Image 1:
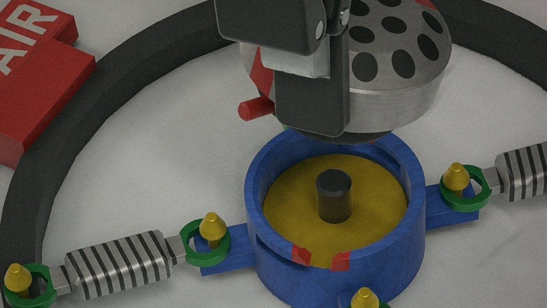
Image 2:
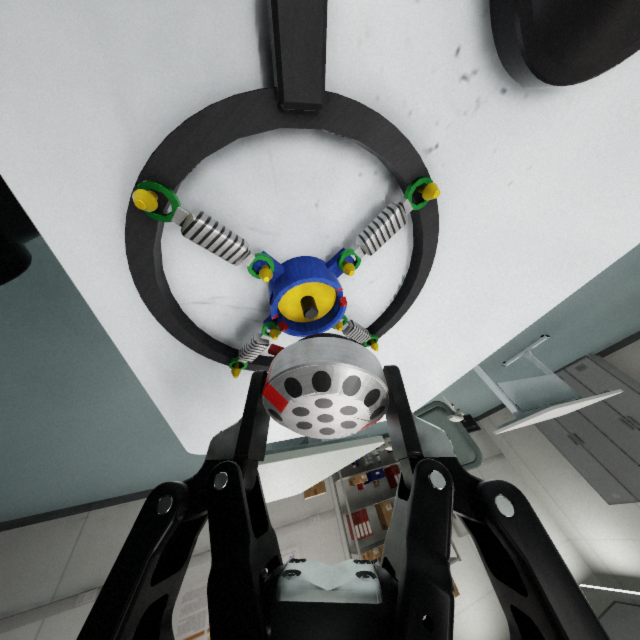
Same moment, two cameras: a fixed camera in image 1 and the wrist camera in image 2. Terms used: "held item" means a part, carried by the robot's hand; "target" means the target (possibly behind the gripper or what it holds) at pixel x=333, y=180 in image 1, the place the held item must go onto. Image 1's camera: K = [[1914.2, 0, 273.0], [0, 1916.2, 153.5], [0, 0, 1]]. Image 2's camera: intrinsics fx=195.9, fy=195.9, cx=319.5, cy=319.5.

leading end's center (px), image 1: (329, 93)
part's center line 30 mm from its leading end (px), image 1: (352, 20)
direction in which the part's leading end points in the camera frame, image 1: [-0.21, 0.72, 0.67]
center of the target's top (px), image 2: (311, 314)
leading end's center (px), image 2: (325, 362)
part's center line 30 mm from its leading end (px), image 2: (325, 408)
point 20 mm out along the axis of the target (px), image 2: (317, 333)
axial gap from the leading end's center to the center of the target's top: 43.8 mm
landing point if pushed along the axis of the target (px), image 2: (311, 314)
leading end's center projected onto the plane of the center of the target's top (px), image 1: (334, 180)

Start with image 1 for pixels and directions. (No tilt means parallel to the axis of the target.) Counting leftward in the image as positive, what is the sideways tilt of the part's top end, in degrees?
-16°

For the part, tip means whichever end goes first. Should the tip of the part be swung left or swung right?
It should be swung right.

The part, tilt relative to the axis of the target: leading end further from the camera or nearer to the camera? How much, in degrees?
nearer, 8 degrees

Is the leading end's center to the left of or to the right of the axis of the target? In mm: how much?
right, 0.1 mm

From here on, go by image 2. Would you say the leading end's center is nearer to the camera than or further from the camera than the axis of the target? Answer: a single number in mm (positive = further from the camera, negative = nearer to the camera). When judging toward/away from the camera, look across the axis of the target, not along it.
-0.1
